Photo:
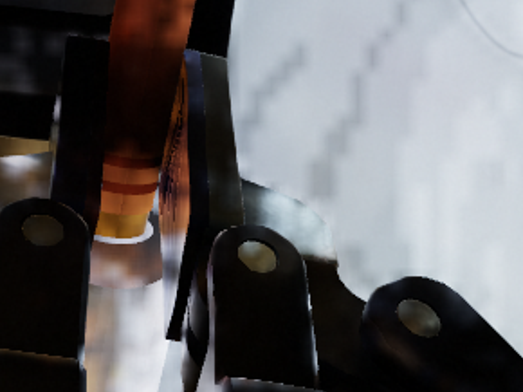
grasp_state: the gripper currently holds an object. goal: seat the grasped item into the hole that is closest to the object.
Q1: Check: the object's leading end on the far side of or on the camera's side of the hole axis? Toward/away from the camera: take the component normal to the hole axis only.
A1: camera's side
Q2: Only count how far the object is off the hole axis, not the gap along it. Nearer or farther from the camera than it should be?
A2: nearer
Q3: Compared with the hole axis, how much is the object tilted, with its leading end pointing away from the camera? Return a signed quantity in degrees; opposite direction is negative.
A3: -6
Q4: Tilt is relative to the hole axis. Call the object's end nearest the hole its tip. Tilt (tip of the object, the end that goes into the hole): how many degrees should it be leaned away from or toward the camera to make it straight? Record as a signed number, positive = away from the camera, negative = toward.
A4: 6°
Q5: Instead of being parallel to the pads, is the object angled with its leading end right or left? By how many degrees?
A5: 0°
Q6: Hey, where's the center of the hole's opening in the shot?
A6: x=111, y=225
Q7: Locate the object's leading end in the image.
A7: x=110, y=228
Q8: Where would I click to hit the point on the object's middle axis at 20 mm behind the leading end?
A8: x=131, y=123
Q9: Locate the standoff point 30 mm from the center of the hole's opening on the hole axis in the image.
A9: x=138, y=79
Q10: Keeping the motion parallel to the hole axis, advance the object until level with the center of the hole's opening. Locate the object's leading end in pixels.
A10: x=108, y=239
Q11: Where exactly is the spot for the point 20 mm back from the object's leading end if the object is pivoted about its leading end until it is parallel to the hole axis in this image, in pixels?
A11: x=128, y=132
